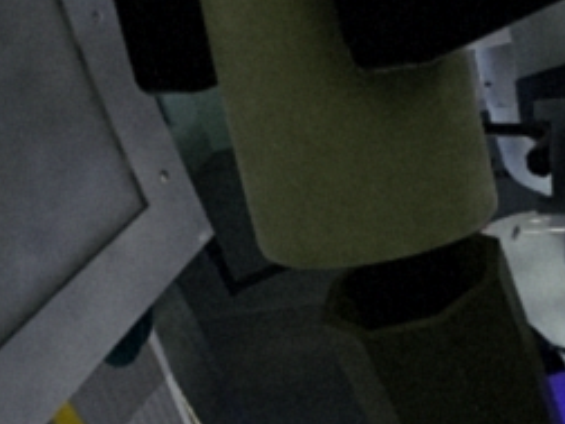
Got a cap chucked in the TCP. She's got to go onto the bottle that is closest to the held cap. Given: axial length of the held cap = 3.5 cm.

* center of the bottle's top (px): [410, 278]
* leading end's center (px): [380, 232]
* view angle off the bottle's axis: 62°
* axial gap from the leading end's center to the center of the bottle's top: 5.4 mm
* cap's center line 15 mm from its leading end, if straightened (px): [329, 102]
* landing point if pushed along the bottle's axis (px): [397, 275]
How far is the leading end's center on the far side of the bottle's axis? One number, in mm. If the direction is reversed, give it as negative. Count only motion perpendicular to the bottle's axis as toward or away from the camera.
1.6
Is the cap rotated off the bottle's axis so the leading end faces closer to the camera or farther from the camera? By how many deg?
10° closer
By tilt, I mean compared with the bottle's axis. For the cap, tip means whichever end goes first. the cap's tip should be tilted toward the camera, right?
no
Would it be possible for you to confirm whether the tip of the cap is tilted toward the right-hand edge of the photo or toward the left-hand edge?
It is tilted toward the left-hand edge.
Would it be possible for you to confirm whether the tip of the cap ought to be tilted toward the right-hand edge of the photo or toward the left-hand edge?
It ought to be tilted toward the right-hand edge.
